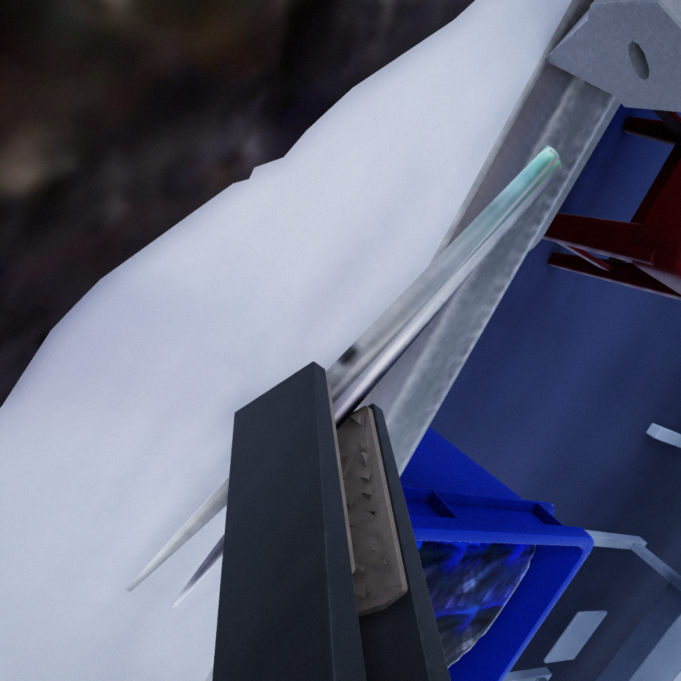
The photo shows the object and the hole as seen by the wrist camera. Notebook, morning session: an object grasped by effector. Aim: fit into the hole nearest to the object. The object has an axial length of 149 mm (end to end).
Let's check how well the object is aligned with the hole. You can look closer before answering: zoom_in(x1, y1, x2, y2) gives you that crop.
zoom_in(351, 0, 681, 330)
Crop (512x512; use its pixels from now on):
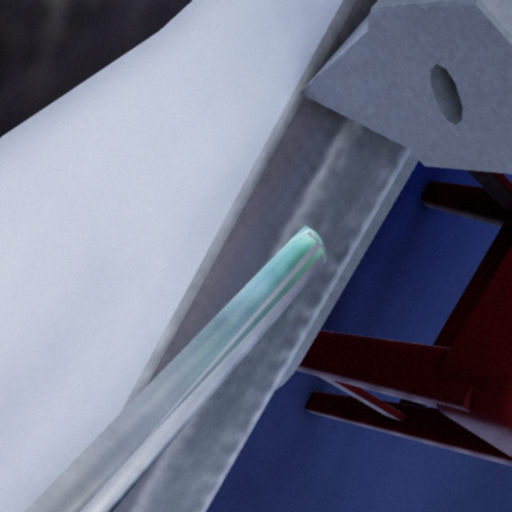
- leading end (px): (319, 239)
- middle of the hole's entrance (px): (446, 95)
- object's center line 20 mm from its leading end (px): (224, 343)
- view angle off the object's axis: 68.2°
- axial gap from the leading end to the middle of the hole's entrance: 31.0 mm
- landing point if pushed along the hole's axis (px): (462, 77)
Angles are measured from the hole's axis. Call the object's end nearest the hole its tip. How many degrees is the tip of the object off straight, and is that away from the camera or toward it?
4.4°, toward the camera
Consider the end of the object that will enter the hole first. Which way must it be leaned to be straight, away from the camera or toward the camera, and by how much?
Away from the camera, 4.4°
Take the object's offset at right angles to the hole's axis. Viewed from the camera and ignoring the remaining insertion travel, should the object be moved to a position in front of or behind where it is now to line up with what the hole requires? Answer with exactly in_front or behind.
behind
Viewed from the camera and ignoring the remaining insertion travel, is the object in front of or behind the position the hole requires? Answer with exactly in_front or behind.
in_front
